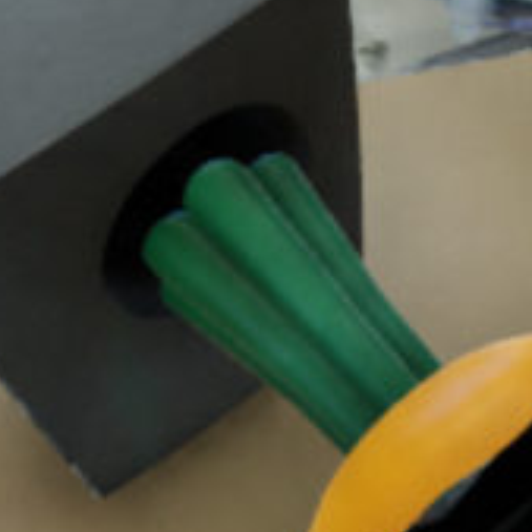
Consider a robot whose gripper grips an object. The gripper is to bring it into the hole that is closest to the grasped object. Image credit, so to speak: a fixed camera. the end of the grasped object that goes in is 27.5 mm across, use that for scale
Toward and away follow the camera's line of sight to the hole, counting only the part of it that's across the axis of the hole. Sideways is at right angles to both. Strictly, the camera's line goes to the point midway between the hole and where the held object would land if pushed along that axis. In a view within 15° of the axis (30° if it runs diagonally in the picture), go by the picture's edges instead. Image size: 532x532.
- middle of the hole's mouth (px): [214, 218]
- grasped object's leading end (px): [220, 223]
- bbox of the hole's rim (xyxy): [101, 103, 310, 319]
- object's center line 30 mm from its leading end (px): [397, 415]
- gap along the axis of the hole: 0.0032 m
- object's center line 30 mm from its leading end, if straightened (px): [419, 410]
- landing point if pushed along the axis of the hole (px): [202, 207]
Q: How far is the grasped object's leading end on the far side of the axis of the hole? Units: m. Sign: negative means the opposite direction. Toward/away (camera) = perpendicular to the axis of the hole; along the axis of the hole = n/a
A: -0.0034
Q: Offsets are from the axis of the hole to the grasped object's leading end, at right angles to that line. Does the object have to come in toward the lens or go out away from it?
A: out
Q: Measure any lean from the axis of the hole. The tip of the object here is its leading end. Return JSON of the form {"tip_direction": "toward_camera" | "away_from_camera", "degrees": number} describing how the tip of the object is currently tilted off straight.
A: {"tip_direction": "away_from_camera", "degrees": 7.4}
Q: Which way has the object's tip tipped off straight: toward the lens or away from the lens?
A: Away from the lens, by 7.4°.
